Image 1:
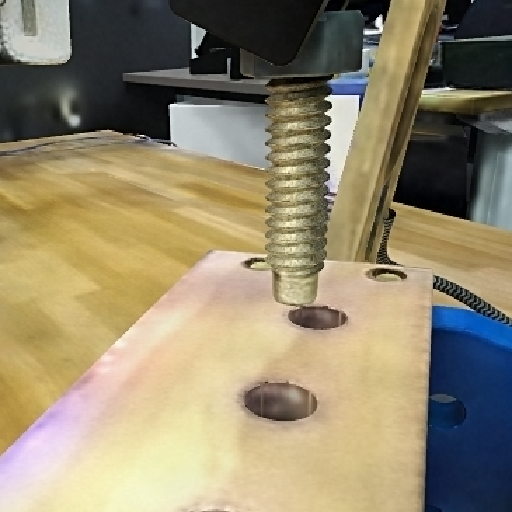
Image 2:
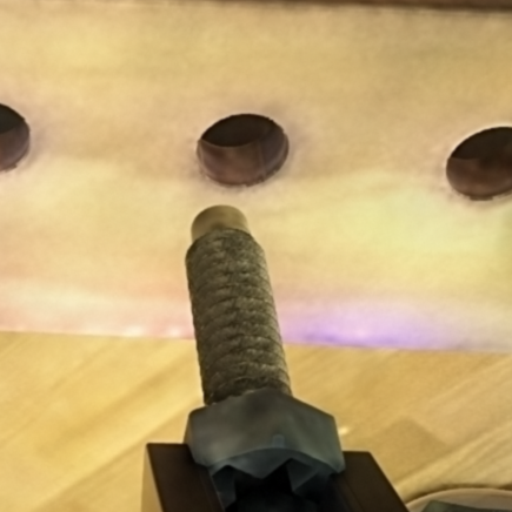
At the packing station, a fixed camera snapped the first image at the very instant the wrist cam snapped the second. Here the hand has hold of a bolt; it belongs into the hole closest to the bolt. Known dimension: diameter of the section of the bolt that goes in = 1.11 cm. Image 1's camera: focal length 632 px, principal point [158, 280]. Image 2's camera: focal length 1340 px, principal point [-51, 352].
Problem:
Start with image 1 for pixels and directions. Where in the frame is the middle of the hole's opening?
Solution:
[280, 399]

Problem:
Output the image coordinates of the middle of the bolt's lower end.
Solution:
[294, 298]

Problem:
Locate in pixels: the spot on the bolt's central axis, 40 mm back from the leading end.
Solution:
[298, 82]

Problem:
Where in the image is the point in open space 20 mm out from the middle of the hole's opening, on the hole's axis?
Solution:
[282, 307]

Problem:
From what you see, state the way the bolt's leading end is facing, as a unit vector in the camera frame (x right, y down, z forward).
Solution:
[0.06, 0.93, 0.37]

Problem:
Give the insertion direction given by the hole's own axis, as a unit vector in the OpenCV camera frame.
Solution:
[0.05, 0.93, 0.37]

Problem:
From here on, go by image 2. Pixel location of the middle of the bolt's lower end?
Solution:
[218, 224]

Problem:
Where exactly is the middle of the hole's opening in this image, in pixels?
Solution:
[241, 151]

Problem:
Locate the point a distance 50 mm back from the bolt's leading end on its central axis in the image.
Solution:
[262, 490]

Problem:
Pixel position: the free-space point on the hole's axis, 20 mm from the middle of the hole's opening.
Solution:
[256, 233]

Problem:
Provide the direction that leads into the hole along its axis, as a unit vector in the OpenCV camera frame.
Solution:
[0.04, -0.72, 0.70]

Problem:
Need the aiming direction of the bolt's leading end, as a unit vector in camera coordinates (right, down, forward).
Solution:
[0.03, -0.72, 0.69]

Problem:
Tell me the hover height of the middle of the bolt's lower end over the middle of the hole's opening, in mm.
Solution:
19.5 mm

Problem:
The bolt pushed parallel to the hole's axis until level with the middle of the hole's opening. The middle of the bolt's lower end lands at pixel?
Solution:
[206, 144]

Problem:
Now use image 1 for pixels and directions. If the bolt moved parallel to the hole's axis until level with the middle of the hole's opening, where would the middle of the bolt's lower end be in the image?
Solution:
[291, 386]

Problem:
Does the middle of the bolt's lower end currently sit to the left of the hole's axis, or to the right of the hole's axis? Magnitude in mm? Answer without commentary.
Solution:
right, 2.1 mm

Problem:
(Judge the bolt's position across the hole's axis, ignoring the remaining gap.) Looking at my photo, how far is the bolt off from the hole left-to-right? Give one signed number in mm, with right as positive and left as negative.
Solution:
+2.1 mm

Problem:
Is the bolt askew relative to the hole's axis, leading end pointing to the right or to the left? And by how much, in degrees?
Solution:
right, 1°

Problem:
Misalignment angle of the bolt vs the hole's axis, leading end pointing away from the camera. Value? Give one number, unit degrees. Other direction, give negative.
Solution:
0

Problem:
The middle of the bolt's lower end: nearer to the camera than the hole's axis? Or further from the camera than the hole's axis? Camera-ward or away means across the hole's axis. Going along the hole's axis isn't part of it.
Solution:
further

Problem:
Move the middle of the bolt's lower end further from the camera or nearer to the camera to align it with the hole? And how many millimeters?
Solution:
nearer, 5.4 mm

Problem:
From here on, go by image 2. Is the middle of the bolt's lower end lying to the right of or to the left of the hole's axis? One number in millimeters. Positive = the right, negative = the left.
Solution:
-5.1

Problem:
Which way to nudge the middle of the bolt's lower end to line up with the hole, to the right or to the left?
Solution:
right
